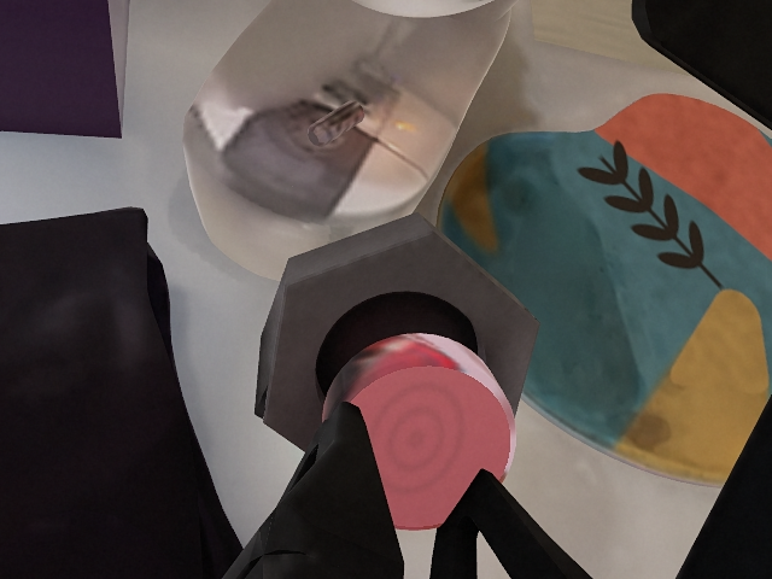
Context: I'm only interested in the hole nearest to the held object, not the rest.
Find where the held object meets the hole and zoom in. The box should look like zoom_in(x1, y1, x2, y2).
zoom_in(220, 219, 580, 579)
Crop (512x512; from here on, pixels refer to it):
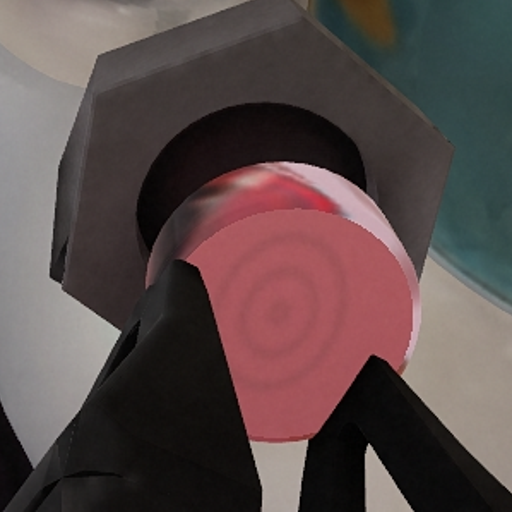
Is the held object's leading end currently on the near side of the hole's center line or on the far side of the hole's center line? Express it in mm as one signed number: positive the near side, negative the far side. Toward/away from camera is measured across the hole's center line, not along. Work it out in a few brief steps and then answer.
Leading end at (273,277), hole at (258,219)
Gap along the axis ≈ 12.3 mm
Pushed straight in, it lands at (264,249)
Its miss has a component of 29.9 px to the far side
Scale that way ≈ 4.66 px/mm
Offset = 29.9 / 4.66 = 6.4 mm
Answer: -6.4
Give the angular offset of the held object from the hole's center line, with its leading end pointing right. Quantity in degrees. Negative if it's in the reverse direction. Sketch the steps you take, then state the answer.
Leading end at (273,277)
10 mm back along its center line: (280,304)
If it were straight, that would be at (280,304)
The difference has a component of 0.0 px left
At about 5.69 px/mm, that's 0.0 / 5.69 = 0.0 mm
Its back end leans asin(0.0 / 10) = 0° that way
Answer: 0
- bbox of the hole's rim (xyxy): [135, 102, 378, 329]
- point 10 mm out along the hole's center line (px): (265,241)
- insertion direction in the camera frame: [-0.10, -0.29, 0.95]
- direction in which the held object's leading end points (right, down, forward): [-0.10, -0.29, 0.95]
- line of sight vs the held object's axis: 28 deg
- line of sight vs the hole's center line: 25 deg
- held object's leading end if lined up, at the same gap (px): (267,246)
